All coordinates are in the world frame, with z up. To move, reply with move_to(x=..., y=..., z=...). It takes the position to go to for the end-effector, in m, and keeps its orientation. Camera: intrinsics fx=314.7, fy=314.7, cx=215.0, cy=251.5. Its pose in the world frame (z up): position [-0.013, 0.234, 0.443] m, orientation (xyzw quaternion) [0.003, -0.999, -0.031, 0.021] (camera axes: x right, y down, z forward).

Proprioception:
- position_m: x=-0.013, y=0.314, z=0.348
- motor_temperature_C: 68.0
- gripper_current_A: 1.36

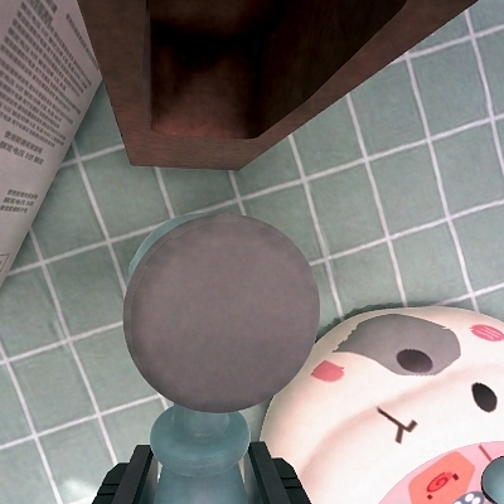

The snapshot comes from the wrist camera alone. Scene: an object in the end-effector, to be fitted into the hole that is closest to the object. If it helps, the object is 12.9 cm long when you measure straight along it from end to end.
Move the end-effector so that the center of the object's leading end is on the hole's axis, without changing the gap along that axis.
move_to(x=-0.020, y=0.314, z=0.353)

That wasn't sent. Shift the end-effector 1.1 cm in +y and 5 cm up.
move_to(x=-0.013, y=0.325, z=0.398)
